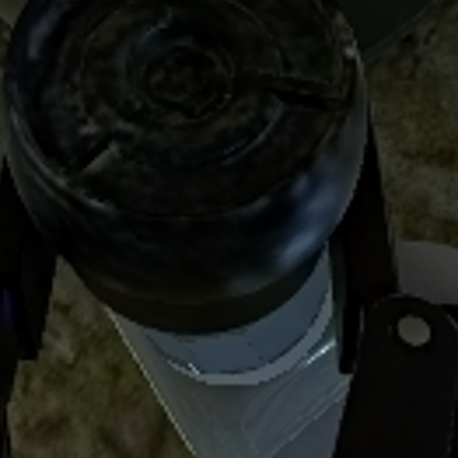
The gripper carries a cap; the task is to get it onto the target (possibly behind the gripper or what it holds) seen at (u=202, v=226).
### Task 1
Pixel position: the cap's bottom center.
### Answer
[192, 194]
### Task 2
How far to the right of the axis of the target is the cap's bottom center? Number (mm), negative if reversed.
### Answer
3.6
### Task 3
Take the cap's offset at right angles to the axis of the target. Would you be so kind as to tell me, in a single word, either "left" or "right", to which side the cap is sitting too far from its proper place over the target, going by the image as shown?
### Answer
right
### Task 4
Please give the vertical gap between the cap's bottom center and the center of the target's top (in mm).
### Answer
21.2 mm
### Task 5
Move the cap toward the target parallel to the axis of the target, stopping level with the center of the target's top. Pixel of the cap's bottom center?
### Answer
[222, 241]
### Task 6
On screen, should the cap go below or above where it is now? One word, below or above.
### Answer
above
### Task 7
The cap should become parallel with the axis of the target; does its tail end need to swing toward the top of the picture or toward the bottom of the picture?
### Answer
Down
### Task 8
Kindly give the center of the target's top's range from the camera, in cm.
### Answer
18.9 cm
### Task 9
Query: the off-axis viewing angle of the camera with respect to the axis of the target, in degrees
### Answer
26.2 deg
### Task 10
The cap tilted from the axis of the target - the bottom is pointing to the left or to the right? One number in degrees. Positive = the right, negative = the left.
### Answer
-12.9
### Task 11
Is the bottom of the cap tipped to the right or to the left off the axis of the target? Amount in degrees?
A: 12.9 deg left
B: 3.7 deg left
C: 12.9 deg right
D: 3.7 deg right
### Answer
A
